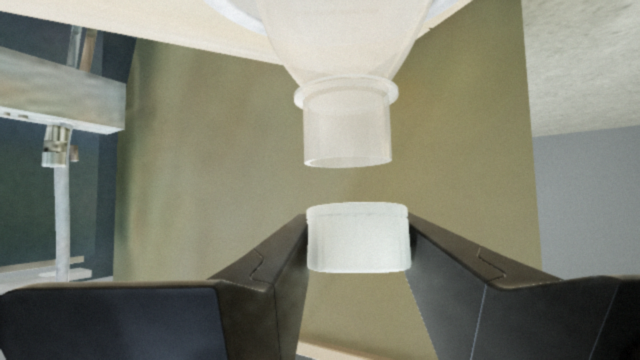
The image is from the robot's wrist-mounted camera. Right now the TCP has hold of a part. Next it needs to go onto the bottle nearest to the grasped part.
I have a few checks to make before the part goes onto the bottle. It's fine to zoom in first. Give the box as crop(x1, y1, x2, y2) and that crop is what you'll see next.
crop(280, 110, 460, 290)
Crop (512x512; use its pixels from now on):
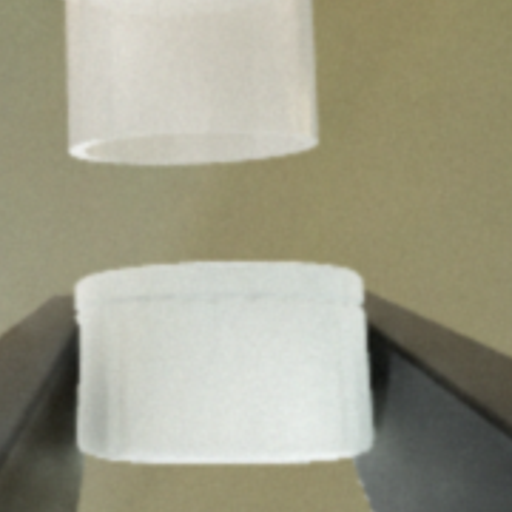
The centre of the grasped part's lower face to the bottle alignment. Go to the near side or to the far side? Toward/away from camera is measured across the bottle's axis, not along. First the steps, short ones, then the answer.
Leading end at [216, 280], bottle at [192, 149]
Gap along the axis ≈ 13.4 mm
Pushed straight on, it lands at [212, 165]
Its miss has a component of 16.4 px to the far side
Scale that way ≈ 1.16 px/mm
Offset = 16.4 / 1.16 = 14.1 mm
Final answer: near side
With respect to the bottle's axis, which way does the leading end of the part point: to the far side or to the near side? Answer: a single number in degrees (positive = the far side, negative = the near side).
+8
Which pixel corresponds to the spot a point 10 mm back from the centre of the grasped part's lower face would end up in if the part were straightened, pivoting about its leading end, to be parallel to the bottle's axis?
[218, 368]
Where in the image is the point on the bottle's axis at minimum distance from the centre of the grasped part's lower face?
[196, 283]
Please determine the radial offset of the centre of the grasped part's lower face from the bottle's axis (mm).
14.3
